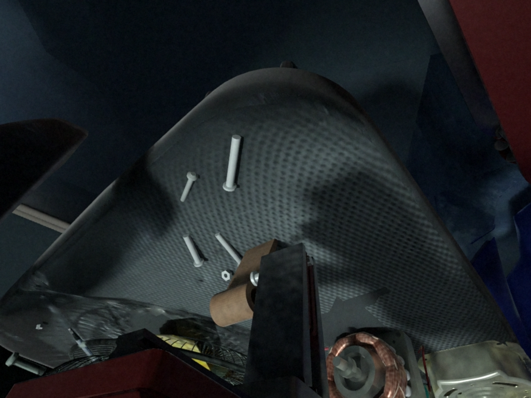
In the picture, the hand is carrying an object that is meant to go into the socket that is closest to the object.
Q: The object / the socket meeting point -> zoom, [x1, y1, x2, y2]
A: [190, 240, 290, 340]
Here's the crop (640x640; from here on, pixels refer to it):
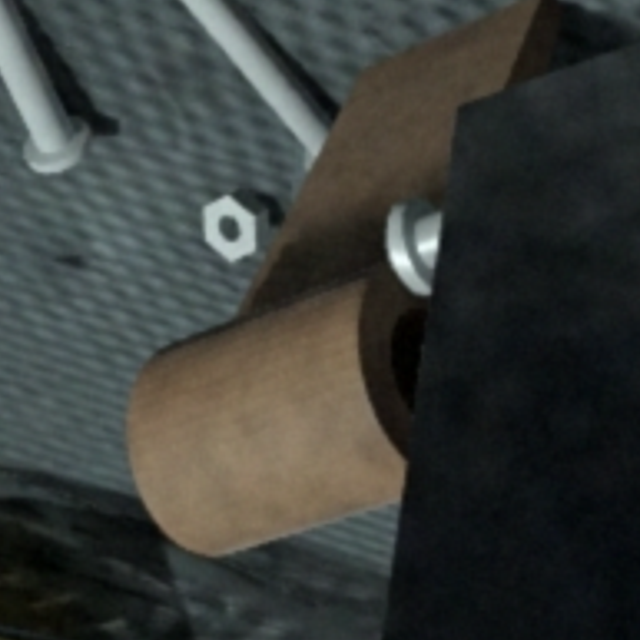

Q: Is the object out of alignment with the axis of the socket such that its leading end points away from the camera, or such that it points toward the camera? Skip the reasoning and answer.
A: Toward

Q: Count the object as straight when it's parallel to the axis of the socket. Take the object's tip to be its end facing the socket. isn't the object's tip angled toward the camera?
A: yes

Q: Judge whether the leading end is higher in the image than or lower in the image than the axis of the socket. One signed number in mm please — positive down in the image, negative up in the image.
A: -9.8

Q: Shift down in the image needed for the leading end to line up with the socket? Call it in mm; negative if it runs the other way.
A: 9.8

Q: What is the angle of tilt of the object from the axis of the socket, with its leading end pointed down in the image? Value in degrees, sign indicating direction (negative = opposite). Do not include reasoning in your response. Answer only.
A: -3

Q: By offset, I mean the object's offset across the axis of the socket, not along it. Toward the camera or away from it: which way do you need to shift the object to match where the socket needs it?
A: Away

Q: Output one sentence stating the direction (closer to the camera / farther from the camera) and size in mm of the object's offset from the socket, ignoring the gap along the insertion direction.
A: The object is 2.5 mm closer to the camera.
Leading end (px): (401, 251)
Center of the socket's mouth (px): (428, 367)
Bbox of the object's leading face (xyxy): [376, 205, 426, 297]
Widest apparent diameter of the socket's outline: 125 px
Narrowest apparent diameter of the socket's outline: 69 px
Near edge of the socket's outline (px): (394, 381)
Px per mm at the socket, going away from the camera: 6.8
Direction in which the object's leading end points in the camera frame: [-0.86, 0.36, 0.37]
